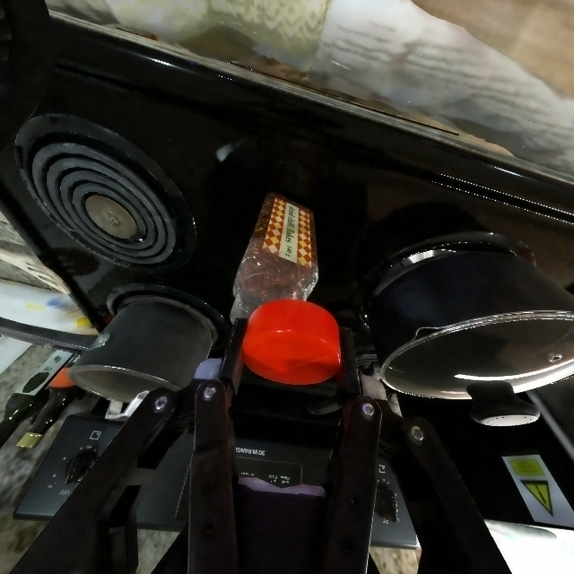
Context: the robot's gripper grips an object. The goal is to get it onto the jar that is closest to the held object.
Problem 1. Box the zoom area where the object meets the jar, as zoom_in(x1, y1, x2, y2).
zoom_in(160, 210, 420, 470)
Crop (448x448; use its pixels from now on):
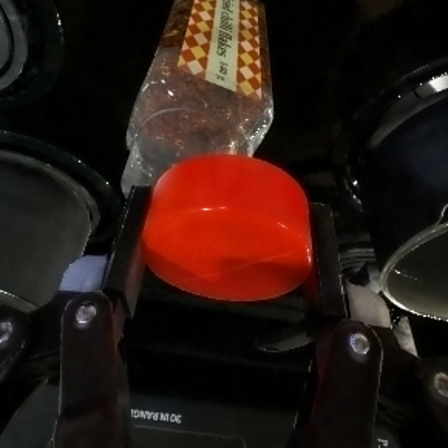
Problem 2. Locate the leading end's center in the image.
(229, 207)
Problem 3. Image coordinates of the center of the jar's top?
(185, 195)
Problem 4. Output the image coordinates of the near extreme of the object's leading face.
(239, 152)
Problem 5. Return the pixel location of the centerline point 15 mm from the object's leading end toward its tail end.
(225, 244)
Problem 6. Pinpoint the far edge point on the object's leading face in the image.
(221, 248)
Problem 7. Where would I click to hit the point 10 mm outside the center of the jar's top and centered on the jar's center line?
(181, 217)
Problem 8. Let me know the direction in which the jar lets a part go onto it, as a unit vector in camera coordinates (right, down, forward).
[0.07, -0.70, 0.71]
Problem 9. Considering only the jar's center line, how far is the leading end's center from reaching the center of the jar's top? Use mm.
7 mm
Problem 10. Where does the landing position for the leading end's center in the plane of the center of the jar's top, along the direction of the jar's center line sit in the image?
(230, 191)
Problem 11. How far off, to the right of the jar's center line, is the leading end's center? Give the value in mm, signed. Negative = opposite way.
17
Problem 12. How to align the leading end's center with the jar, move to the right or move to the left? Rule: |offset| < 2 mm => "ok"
left
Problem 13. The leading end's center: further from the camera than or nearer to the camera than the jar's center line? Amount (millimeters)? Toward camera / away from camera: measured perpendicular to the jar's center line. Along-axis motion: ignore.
nearer, 6 mm
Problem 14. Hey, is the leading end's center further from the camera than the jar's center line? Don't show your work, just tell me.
no
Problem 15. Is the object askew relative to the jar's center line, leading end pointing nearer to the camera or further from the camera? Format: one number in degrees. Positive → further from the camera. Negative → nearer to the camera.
4
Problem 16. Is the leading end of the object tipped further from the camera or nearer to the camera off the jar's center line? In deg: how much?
further, 4 deg
